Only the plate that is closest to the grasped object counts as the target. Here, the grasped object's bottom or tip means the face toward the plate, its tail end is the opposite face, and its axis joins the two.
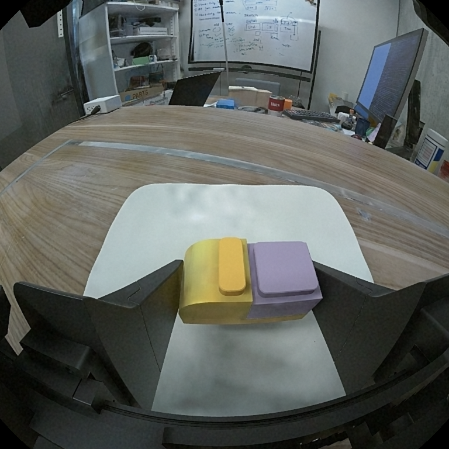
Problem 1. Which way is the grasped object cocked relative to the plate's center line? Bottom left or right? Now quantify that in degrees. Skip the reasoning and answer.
0°

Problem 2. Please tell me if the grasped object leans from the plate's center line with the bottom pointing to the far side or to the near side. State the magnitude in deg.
Near side, 1°

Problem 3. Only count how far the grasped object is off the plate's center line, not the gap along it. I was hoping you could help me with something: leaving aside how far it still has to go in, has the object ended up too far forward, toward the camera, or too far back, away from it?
forward

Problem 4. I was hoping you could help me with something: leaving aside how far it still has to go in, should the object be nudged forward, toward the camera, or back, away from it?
back

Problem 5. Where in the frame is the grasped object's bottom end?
[242, 297]

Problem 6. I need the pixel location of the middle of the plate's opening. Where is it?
[234, 285]

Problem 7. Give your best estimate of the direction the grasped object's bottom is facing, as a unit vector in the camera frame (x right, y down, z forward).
[-0.02, 0.69, 0.72]

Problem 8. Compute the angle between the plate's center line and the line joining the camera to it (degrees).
26°

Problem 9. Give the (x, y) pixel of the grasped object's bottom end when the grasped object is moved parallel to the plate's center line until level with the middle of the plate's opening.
[241, 304]

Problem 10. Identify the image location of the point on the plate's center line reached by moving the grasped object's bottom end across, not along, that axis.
[235, 277]

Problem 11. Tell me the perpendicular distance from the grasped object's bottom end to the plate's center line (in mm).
13.3 mm
